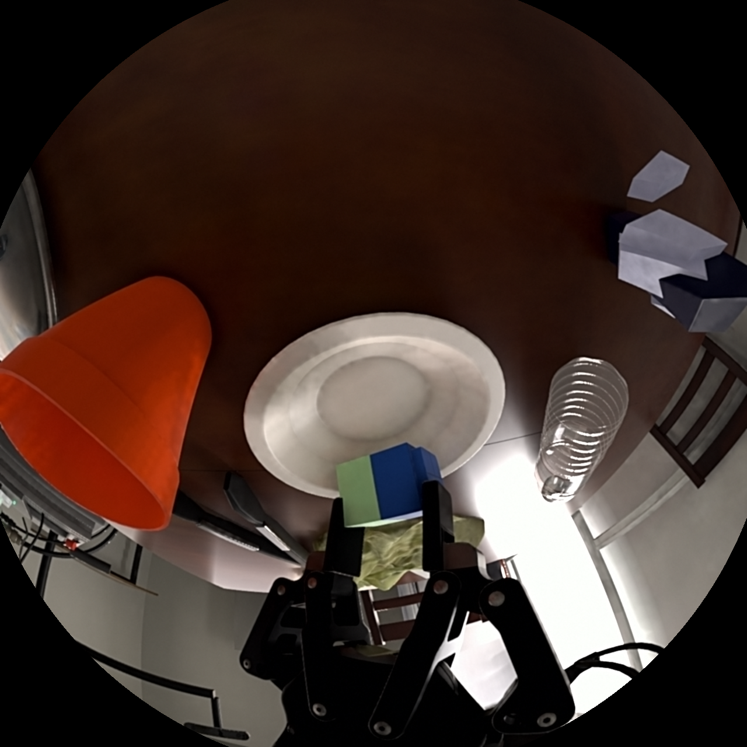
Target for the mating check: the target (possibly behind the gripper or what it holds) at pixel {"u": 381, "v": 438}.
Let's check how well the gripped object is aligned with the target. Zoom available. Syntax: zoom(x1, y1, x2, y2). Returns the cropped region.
zoom(170, 230, 570, 630)
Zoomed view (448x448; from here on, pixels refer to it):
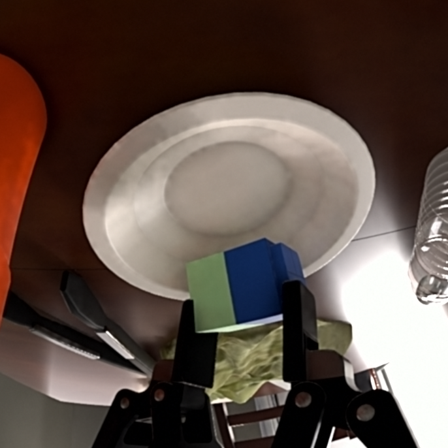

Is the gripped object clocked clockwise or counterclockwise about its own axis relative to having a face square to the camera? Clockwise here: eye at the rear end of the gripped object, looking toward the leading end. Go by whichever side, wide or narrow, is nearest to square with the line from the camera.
counterclockwise

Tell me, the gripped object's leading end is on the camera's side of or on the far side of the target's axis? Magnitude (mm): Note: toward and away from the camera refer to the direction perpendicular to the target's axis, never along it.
far side, 7.0 mm

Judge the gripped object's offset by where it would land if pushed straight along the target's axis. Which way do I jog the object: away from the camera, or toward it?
toward

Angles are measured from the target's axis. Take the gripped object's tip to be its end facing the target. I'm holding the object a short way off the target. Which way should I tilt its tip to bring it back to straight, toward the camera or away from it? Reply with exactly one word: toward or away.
away

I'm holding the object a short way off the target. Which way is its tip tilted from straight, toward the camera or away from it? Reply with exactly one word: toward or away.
toward

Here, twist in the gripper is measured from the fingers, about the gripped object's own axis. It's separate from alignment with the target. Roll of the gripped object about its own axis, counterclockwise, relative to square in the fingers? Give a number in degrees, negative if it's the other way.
-2

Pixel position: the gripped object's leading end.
[239, 258]

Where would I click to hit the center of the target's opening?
[236, 233]

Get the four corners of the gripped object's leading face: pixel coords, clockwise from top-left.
[185, 263], [265, 237], [289, 251], [220, 273]

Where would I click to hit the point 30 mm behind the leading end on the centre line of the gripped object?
[252, 321]

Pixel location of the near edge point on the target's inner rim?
[213, 117]

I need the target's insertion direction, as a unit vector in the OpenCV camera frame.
[-0.14, -0.61, 0.78]

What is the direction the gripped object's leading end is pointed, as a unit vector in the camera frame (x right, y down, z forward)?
[-0.16, -0.81, 0.57]

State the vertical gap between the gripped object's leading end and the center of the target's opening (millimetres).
8.9 mm

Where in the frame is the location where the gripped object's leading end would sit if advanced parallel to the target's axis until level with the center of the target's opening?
[236, 243]

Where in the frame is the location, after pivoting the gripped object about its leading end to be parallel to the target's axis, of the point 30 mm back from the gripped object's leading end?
[252, 316]
